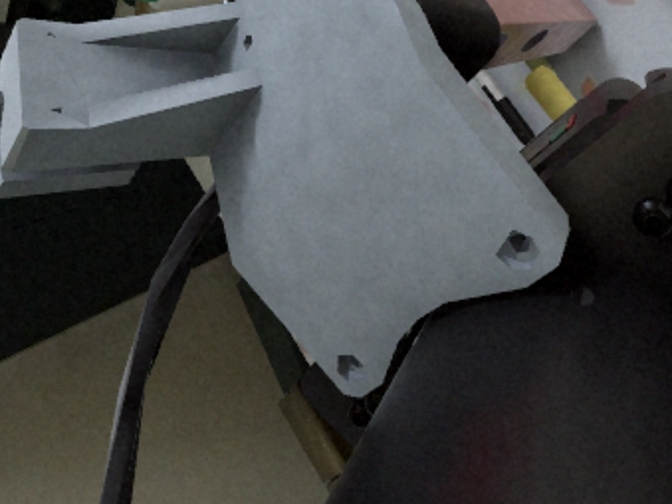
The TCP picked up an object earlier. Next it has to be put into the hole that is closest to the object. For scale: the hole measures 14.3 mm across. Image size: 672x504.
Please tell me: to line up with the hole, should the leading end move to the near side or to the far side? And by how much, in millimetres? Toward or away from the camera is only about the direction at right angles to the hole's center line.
Can't tell exactly from this view: probably between 15.0 mm to the near side and 0.0 mm. I'd look again from closer, or from another side.

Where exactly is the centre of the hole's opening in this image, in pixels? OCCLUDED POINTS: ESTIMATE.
(534, 41)

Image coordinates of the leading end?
(533, 73)

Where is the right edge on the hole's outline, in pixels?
(548, 30)

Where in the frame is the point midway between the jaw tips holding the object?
(602, 149)

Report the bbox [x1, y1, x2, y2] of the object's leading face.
[522, 64, 544, 81]

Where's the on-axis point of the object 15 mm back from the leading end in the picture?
(556, 101)

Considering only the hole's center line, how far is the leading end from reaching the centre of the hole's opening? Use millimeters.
9.8 mm

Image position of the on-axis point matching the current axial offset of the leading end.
(549, 59)

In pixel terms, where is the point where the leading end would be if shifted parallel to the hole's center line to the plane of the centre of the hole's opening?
(519, 54)
